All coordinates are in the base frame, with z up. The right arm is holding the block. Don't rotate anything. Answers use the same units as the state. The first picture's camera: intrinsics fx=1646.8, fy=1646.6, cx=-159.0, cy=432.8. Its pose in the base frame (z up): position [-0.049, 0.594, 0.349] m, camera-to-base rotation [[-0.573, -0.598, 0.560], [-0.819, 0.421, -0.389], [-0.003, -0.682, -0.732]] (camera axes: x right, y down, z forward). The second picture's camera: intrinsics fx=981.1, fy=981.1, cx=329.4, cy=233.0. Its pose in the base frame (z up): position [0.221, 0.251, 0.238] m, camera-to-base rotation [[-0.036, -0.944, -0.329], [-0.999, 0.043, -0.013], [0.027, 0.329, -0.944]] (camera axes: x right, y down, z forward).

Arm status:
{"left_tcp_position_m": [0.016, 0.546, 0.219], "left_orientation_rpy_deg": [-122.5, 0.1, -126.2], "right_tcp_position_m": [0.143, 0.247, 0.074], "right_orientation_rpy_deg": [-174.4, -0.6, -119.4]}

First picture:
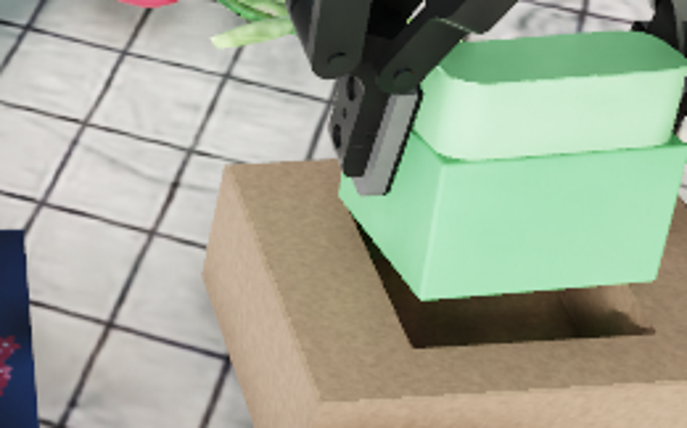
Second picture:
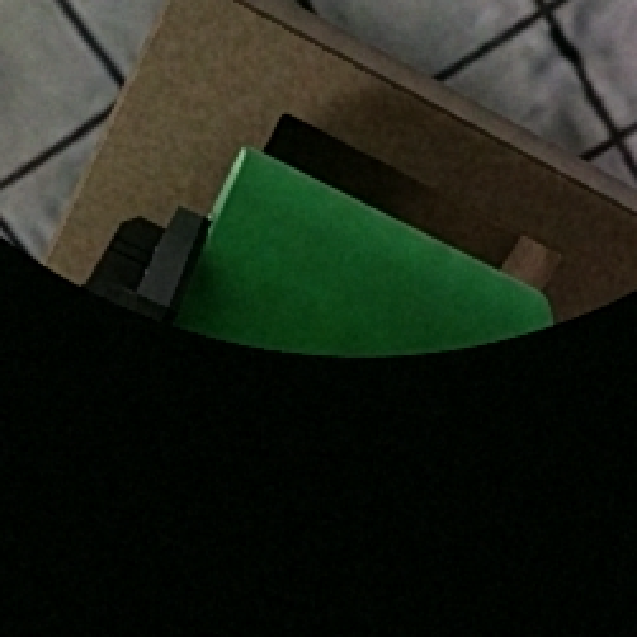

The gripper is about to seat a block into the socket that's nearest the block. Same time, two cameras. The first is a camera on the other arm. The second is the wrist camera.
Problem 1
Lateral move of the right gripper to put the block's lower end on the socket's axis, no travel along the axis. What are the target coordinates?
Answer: [0.144, 0.239, 0.074]

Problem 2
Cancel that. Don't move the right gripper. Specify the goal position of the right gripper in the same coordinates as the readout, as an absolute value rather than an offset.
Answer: [0.143, 0.247, 0.074]

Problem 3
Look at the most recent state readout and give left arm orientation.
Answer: [-122.5, 0.1, -126.2]
